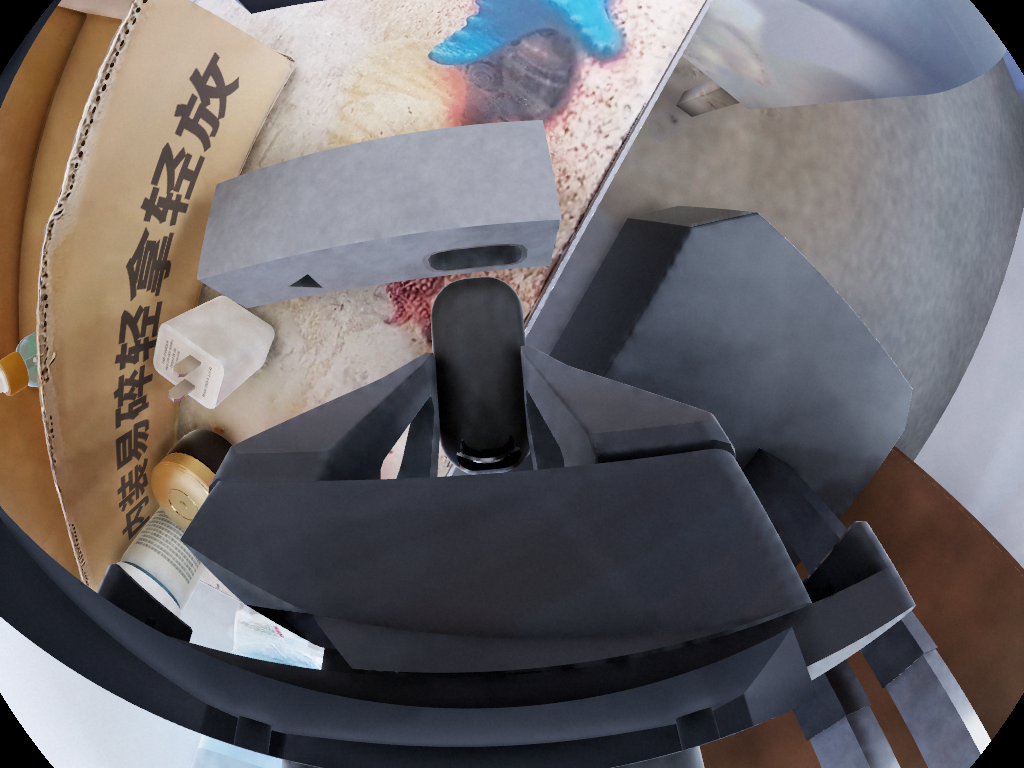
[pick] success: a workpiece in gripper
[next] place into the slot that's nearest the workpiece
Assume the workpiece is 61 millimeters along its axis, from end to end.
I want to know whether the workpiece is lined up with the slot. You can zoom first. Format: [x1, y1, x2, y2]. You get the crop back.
[260, 150, 660, 550]
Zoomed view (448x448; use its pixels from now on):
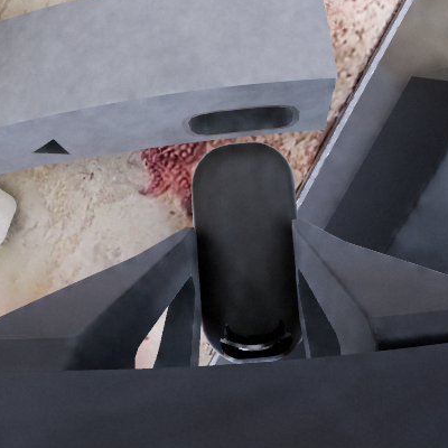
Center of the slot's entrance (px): [240, 120]
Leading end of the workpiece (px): [239, 145]
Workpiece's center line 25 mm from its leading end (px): [246, 230]
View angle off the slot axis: 63°
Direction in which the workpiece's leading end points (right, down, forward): [-0.10, -0.99, 0.12]
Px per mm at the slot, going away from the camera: 1.5
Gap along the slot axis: 8.8 mm
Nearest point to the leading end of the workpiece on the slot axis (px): [243, 147]
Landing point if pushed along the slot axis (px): [237, 118]
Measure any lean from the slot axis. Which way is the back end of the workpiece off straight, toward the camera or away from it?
Away from the camera, by 2°.
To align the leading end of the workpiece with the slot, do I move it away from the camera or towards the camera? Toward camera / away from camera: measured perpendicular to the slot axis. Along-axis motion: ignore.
Away
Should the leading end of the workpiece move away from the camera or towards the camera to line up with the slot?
Away
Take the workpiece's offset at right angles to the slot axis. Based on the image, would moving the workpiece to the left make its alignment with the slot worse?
Yes
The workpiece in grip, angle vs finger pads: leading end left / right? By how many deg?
1° left
